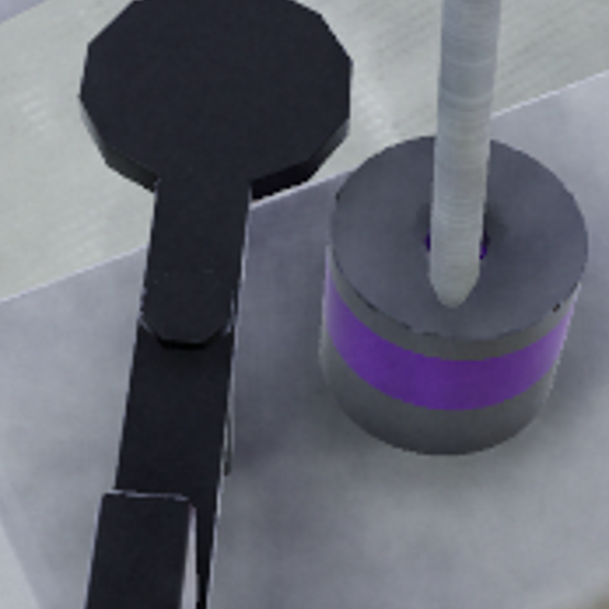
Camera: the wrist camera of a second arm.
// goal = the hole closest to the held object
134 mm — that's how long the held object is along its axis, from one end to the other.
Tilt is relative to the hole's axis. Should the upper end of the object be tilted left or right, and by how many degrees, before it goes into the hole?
Right, 3.7 degrees
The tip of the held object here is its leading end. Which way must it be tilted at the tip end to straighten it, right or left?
left
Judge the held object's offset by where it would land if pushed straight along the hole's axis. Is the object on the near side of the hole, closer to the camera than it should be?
Yes
